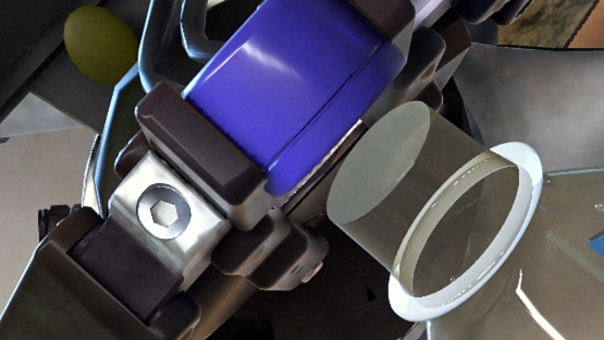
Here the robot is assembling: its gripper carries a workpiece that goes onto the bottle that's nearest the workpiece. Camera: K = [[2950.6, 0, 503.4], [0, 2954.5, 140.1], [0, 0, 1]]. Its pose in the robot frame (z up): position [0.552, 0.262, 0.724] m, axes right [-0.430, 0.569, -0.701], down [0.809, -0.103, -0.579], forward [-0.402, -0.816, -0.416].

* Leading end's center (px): x=343, y=129

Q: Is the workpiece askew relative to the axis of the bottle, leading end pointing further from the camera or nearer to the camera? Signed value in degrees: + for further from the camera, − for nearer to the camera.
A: -19

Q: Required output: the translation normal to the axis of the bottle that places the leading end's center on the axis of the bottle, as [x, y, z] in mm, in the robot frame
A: [0.5, -0.2, 0.0]
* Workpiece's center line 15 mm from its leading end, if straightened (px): x=270, y=71
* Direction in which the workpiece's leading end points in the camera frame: [0.73, 0.68, 0.10]

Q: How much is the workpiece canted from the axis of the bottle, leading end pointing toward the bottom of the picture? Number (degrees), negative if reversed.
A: +4

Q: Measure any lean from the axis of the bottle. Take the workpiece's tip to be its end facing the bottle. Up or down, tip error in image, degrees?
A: Down 4°
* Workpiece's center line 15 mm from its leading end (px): x=270, y=62
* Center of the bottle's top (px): x=377, y=161

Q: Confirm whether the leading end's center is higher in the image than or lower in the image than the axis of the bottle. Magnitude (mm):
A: Higher, 0.5 mm

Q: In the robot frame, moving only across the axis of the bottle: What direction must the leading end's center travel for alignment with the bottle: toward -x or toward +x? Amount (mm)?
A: +x, 0.5 mm

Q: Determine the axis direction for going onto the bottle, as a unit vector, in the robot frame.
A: [0.00, 0.00, -1.00]
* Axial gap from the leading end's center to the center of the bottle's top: 7.7 mm
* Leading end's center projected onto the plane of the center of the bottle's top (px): x=379, y=158
